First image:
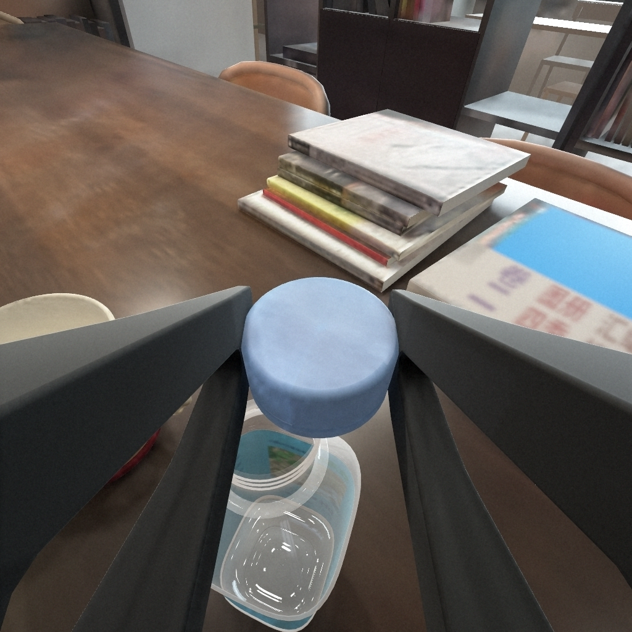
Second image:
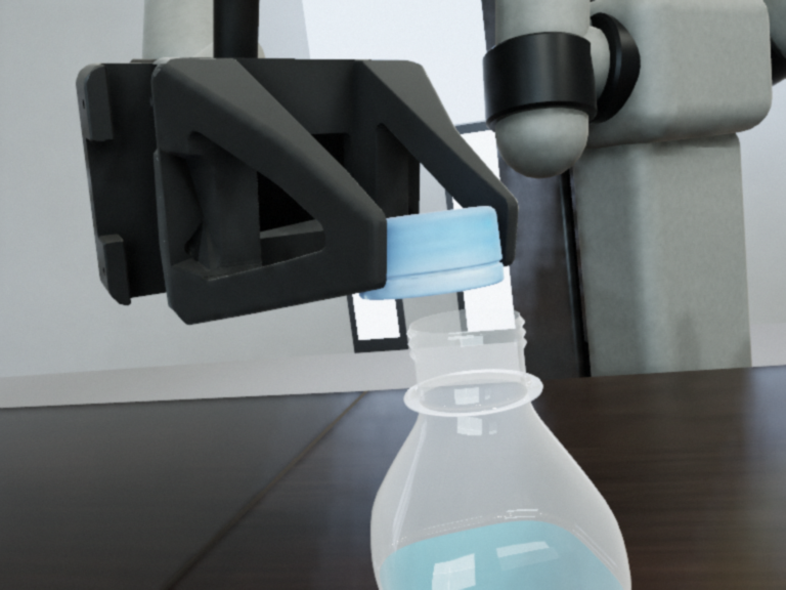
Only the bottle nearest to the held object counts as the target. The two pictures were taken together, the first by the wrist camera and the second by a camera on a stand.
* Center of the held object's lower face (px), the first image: (318, 372)
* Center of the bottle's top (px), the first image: (264, 419)
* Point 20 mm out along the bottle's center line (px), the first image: (258, 367)
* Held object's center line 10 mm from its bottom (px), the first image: (319, 345)
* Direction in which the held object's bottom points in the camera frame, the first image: [-0.02, 0.66, 0.75]
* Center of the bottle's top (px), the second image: (464, 322)
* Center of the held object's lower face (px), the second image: (431, 289)
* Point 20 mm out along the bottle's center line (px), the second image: (454, 235)
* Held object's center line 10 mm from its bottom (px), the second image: (425, 242)
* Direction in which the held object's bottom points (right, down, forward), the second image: [0.13, 0.99, 0.09]
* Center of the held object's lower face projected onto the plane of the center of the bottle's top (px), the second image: (437, 336)
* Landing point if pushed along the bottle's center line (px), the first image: (316, 397)
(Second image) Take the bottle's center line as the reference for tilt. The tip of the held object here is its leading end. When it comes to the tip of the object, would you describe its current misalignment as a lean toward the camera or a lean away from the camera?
Toward
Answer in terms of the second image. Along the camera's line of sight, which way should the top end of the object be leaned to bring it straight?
Toward the camera
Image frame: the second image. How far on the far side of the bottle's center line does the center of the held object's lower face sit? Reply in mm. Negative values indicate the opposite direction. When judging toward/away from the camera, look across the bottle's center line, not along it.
-12.0
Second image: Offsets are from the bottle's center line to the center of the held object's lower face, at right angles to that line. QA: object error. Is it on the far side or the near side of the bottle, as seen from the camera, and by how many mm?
Near side, 12.0 mm
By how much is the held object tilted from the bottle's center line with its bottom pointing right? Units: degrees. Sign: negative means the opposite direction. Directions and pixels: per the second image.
0.4
